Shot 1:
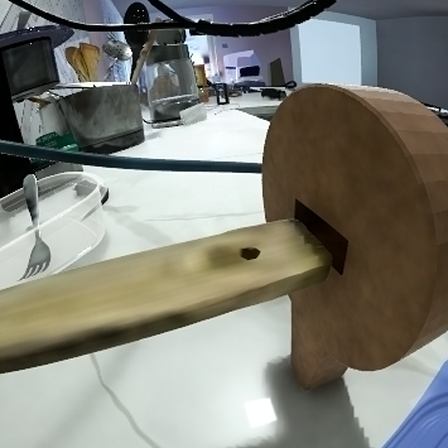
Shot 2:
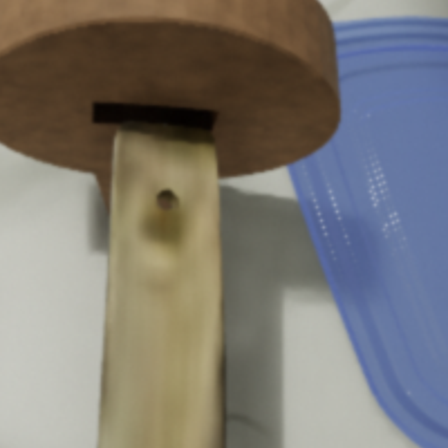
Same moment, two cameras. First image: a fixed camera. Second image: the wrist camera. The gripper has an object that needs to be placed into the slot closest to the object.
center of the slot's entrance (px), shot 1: [317, 233]
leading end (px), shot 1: [315, 245]
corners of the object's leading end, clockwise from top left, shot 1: [299, 217], [336, 259], [332, 278], [297, 235]
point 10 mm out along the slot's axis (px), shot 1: [285, 241]
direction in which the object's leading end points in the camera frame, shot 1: [0.96, -0.23, 0.13]
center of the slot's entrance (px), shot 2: [153, 116]
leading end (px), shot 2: [165, 128]
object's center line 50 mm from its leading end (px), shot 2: [156, 337]
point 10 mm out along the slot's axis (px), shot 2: [153, 154]
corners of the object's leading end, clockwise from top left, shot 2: [121, 117], [213, 129], [206, 140], [118, 129]
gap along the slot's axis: 2.1 mm
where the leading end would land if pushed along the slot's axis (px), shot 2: [165, 120]
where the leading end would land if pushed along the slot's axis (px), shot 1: [321, 244]

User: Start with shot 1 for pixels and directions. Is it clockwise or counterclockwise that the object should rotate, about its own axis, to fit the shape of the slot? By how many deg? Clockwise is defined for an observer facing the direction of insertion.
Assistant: counterclockwise, 5 deg

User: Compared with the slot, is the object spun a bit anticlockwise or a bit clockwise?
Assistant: clockwise

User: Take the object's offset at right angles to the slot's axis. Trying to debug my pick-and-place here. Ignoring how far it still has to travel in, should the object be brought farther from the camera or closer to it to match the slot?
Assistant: Farther

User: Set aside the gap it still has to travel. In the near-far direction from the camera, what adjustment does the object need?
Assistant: Move it farther from the camera.

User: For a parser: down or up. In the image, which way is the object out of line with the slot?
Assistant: down

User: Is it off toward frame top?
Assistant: No

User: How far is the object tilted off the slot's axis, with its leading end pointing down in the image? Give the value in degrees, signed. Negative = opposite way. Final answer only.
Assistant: 1
